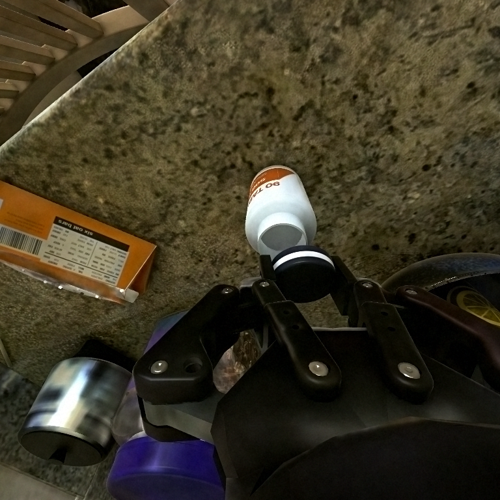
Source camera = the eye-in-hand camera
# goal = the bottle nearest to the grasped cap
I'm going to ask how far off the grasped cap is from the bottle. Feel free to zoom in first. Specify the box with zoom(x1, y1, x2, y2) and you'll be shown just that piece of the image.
zoom(260, 190, 390, 320)
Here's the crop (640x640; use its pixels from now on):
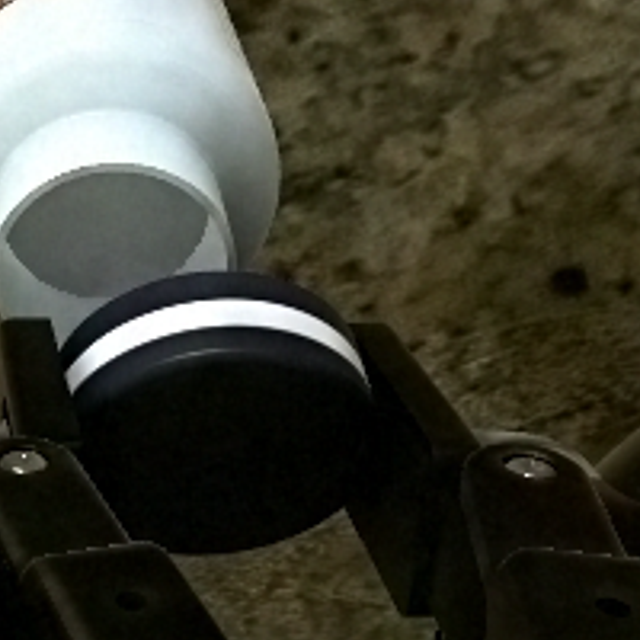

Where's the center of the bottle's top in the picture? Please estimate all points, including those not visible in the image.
(111, 273)

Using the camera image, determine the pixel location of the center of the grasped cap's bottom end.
(201, 379)

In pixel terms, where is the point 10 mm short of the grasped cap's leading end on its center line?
(212, 439)

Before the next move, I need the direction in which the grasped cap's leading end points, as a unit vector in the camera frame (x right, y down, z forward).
[0.00, -0.69, 0.72]

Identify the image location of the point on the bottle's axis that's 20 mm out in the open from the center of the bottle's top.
(122, 363)

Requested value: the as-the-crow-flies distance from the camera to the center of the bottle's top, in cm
16.5 cm

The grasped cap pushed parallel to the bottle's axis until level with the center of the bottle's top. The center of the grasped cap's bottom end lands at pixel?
(197, 361)

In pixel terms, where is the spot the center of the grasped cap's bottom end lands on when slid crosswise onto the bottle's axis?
(113, 290)

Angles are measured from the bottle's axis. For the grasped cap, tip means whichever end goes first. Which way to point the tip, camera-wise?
Away from the camera.

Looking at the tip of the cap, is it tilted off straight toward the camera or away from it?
Toward

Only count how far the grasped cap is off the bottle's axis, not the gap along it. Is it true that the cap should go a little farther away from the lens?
No

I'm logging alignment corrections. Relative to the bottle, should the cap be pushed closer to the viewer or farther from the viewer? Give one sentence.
It should be pushed closer to the viewer.
